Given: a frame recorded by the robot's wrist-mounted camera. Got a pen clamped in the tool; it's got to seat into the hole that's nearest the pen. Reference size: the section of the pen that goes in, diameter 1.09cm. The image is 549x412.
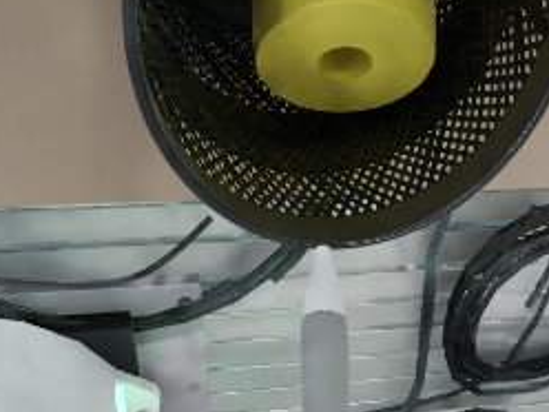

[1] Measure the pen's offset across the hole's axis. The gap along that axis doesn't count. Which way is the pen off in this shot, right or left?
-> It's off to the left.

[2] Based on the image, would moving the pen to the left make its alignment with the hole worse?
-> Yes

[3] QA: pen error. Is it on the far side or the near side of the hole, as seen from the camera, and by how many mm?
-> Near side, 2.7 mm

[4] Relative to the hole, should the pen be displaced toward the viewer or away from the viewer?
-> Away from the viewer

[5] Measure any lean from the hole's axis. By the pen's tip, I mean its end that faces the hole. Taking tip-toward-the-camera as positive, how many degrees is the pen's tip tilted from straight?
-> -5 degrees

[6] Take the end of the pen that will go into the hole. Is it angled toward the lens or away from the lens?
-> Away from the lens
